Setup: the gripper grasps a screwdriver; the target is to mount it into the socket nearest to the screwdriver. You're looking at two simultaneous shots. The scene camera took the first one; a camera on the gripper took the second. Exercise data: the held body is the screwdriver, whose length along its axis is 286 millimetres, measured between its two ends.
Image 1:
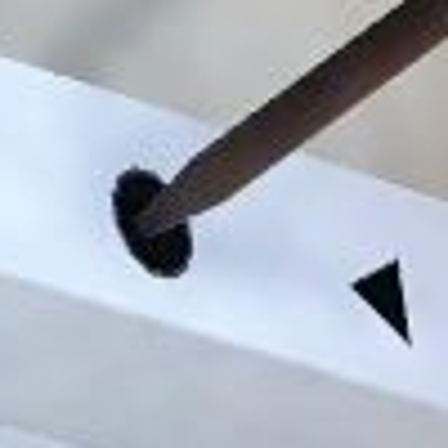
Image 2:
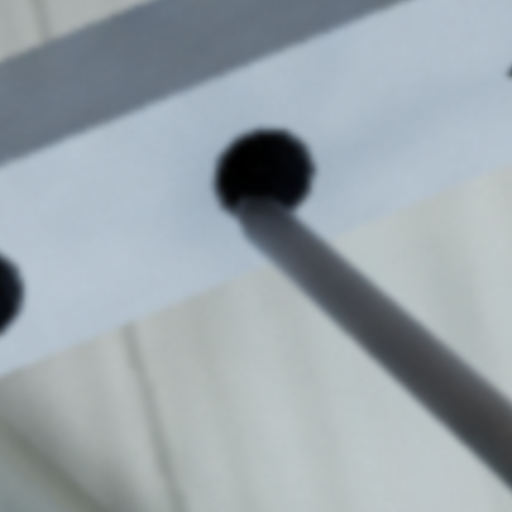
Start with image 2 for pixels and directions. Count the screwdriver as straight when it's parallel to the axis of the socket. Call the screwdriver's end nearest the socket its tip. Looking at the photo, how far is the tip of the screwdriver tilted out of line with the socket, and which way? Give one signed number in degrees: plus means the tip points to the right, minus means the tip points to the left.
3°
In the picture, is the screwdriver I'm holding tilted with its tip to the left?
No
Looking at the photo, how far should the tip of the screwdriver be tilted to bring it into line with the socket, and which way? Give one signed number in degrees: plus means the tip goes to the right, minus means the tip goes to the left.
-3°
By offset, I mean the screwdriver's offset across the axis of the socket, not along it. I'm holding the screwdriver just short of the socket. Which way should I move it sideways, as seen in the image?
Right.
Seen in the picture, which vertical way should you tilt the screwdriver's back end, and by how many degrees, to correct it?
Down, 11°
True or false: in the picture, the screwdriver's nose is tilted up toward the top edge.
False
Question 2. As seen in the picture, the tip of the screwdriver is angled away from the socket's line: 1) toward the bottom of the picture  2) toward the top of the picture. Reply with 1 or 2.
1
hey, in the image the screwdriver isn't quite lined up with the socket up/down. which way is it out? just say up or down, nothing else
down
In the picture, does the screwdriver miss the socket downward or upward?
It misses downward in the picture.
